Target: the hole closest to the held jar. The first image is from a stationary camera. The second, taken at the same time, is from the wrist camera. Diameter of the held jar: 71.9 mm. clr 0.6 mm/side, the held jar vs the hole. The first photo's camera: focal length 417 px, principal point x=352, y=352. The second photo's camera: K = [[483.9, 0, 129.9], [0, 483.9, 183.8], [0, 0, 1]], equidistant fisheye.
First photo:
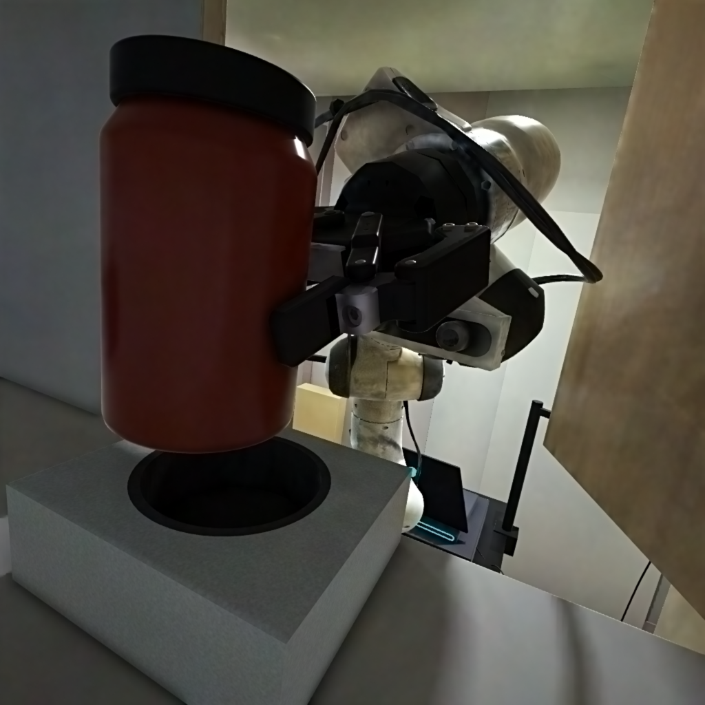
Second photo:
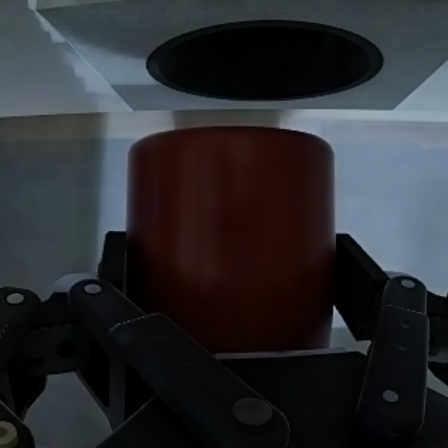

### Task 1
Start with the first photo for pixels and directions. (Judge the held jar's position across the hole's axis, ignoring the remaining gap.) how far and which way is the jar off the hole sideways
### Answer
14 mm left
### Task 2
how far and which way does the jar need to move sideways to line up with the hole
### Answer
14 mm right
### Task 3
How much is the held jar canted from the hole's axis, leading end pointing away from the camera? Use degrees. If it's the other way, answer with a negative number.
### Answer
0
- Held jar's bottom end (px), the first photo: x=204, y=415
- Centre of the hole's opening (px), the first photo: x=235, y=472
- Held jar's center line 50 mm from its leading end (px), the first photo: x=210, y=293
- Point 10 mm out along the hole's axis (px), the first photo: x=237, y=451
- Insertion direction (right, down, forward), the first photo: [-0.13, 0.97, 0.23]
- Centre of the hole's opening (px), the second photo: x=265, y=69
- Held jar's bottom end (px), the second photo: x=230, y=144
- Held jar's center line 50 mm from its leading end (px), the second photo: x=228, y=289
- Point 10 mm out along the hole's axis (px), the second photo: x=266, y=97
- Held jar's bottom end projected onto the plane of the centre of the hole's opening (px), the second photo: x=229, y=76
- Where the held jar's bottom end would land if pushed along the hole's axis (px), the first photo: x=201, y=470
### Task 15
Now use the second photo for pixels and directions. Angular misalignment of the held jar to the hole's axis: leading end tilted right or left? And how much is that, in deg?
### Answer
0°
